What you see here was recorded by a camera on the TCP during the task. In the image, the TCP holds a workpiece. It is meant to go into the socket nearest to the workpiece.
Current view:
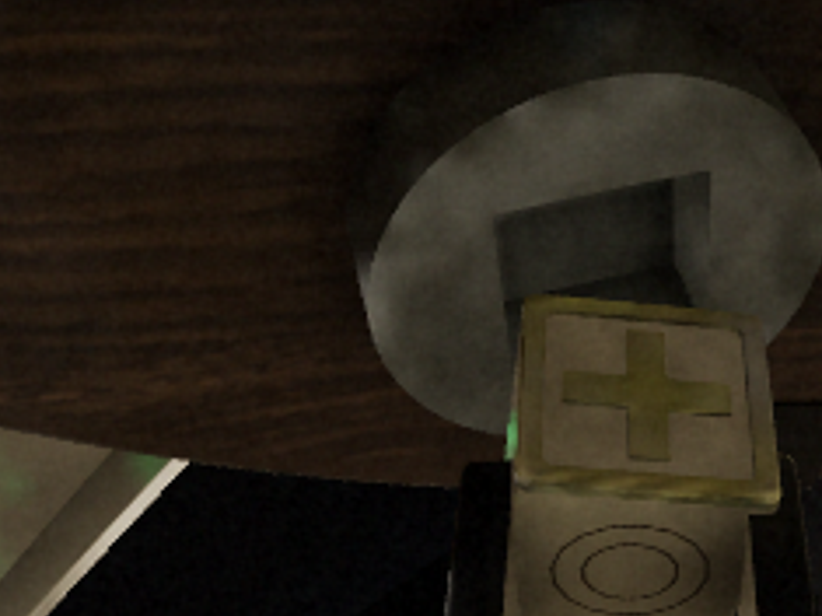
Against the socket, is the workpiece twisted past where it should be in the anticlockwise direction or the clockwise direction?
clockwise

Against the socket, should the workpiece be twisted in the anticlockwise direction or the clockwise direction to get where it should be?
anticlockwise

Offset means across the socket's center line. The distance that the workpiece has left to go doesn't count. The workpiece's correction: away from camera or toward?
Away from the camera.

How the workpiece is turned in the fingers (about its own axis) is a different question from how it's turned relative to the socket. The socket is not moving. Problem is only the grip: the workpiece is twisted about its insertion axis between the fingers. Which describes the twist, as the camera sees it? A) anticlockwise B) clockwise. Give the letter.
B

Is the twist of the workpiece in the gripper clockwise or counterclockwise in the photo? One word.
clockwise

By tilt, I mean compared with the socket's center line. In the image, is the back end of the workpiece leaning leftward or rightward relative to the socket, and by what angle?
Leftward, 15.4°

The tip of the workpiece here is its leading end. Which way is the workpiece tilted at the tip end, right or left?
Right

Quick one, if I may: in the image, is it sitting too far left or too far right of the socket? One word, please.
left

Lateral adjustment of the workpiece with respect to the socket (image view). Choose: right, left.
Right

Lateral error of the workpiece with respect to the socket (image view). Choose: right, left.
Left
